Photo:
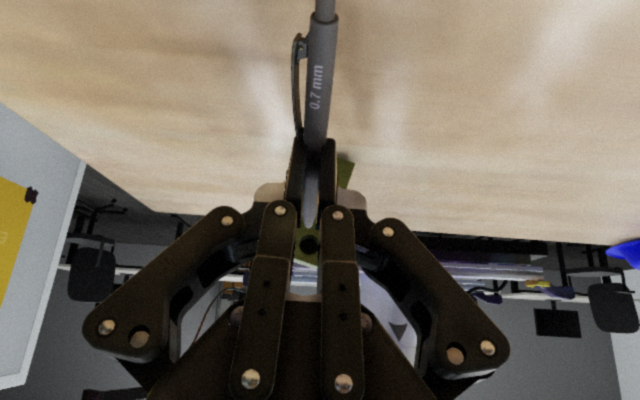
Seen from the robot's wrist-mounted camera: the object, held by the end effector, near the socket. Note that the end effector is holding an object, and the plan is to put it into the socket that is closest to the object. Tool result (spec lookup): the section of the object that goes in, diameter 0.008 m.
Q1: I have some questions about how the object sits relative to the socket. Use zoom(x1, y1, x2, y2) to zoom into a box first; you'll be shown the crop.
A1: zoom(260, 180, 360, 280)
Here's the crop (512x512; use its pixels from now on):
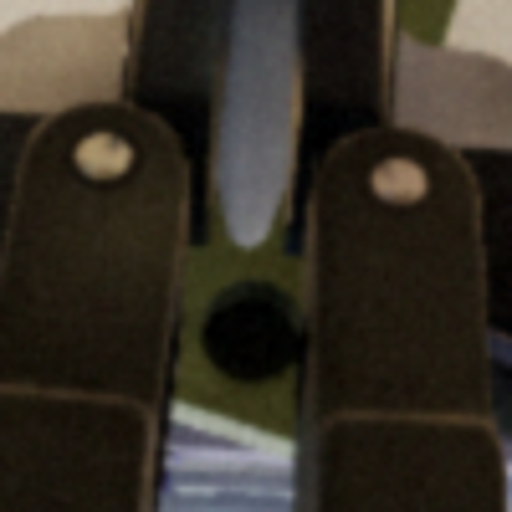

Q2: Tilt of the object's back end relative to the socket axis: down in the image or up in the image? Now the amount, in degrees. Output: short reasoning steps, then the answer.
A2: Leading end at (247, 233)
30 mm back along its center line: (255, 85)
If it were straight, that would be at (255, 167)
The difference has a component of 86.0 px up in the image
At about 9.29 px/mm, that's 86.0 / 9.29 = 9.3 mm
Its back end leans asin(9.3 / 30) = 18° that way, so its leading end points down in the image
Final answer: 18 degrees up

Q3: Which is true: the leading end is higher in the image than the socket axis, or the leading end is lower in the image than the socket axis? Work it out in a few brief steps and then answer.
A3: Leading end at (247, 233), socket at (252, 330)
Gap along the axis ≈ 22.0 mm
Pushed straight in, it lands at (242, 272)
Its miss has a component of 58.3 px up in the image
Scale that way ≈ 7.71 px/mm
Offset = 58.3 / 7.71 = 7.6 mm
Final answer: higher
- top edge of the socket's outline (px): (253, 279)
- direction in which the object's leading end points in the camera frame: [-0.05, 0.57, 0.82]
